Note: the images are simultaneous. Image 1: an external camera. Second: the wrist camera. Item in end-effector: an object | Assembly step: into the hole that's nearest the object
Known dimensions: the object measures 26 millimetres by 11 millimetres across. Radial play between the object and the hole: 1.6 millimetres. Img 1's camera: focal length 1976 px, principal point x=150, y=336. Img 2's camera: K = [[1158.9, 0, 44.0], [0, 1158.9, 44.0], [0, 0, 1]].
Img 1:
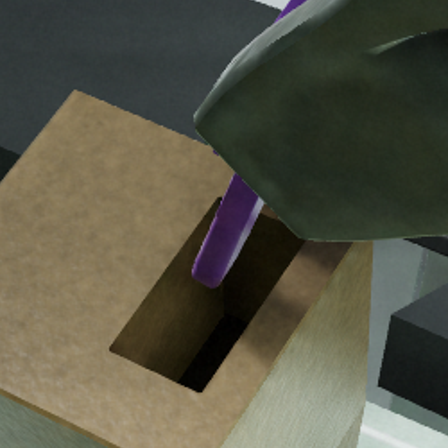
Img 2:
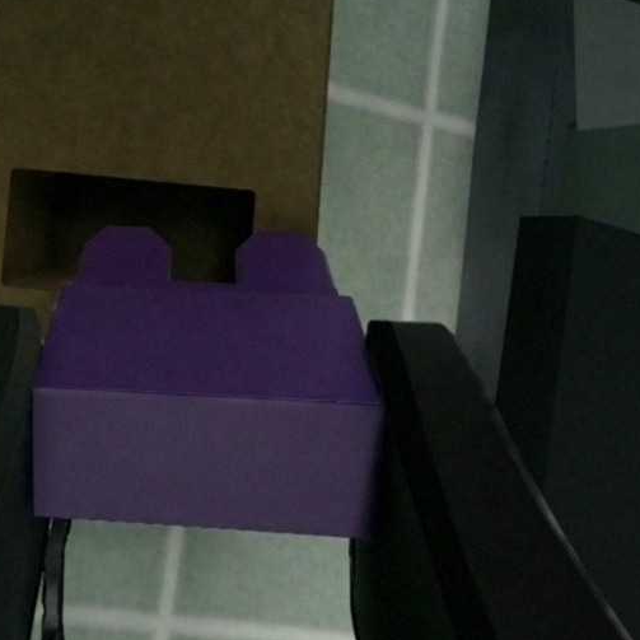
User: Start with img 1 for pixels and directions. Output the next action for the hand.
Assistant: Swing the object's back end 16° to the left and 4° away from the viewer, pivoting on its leading end. Twist it 3° clockwise, as seen from its back end. Shift the object 0.44 cm to the left and 0.82 cm toward the viewer. Then guide it straight in.
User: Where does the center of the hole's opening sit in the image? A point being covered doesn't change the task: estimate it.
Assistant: x=210, y=291
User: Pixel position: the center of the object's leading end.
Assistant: x=240, y=225
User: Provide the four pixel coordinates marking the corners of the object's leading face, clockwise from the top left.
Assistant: x=265, y=159, x=291, y=173, x=213, y=295, x=186, y=279
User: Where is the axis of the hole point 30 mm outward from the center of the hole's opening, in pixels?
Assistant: x=200, y=146
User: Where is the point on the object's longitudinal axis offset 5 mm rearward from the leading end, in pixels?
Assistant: x=249, y=205
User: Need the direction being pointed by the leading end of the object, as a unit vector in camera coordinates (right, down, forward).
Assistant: [-0.22, 0.49, 0.84]
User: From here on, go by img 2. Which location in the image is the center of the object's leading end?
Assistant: x=203, y=243
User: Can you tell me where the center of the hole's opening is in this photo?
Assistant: x=125, y=239
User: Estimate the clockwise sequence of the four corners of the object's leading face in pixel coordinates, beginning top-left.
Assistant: x=98, y=223, x=311, y=230, x=310, y=264, x=98, y=256
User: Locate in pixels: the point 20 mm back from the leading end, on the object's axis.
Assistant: x=203, y=314
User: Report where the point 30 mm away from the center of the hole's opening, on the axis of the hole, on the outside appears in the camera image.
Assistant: x=81, y=257
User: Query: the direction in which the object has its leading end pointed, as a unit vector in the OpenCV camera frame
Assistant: [0.13, -0.18, 0.98]
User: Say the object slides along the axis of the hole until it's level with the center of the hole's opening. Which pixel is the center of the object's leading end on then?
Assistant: x=205, y=241
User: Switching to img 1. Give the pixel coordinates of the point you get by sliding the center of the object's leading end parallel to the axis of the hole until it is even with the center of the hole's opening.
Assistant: x=240, y=240
